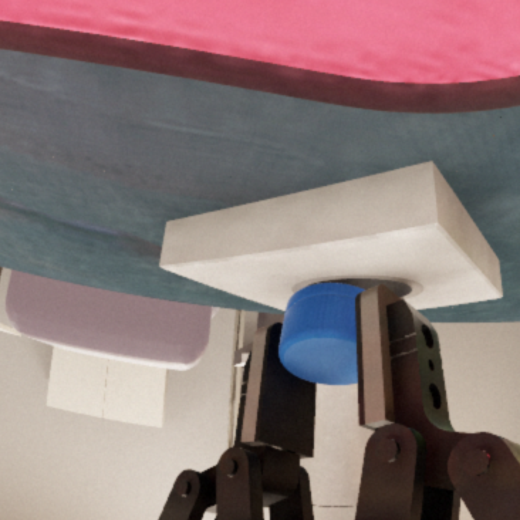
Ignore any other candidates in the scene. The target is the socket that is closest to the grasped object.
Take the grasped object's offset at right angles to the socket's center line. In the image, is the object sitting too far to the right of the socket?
No
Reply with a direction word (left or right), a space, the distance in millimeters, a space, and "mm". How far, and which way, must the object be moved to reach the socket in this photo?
right 6.2 mm
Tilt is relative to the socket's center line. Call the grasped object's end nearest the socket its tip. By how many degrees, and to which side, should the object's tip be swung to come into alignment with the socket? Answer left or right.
4 degrees, left
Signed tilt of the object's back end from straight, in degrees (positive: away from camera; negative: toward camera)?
-27°
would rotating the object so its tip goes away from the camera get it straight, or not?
no
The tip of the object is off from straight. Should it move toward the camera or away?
toward
